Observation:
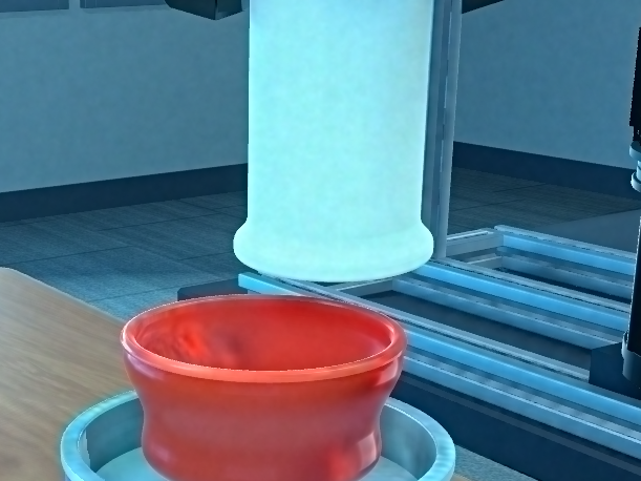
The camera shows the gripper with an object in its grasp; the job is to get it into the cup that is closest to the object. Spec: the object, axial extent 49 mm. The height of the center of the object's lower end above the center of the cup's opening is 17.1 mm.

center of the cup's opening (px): (262, 329)
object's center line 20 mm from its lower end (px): (336, 116)
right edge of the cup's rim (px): (393, 331)
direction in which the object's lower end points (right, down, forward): [0.04, 0.91, 0.41]
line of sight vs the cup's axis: 73.5°
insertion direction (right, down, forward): [0.02, 0.94, 0.34]
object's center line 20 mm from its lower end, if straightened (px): (337, 115)
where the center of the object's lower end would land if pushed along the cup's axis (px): (328, 360)
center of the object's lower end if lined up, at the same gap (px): (263, 228)
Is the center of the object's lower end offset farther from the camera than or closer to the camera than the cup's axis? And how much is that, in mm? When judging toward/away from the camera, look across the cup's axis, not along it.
16.2 mm closer
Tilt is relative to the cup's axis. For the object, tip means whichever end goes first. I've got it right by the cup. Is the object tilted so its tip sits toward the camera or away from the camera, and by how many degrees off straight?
Tip away from the camera, 4.5°
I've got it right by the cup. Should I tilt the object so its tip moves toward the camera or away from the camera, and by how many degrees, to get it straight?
Tip toward the camera, 4.5°
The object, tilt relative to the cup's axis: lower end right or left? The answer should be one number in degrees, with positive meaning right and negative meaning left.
+0.5
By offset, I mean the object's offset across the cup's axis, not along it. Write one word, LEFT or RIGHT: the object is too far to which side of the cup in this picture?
RIGHT
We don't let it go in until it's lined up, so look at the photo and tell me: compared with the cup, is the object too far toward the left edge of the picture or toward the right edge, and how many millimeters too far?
Toward the right edge, 10.6 mm
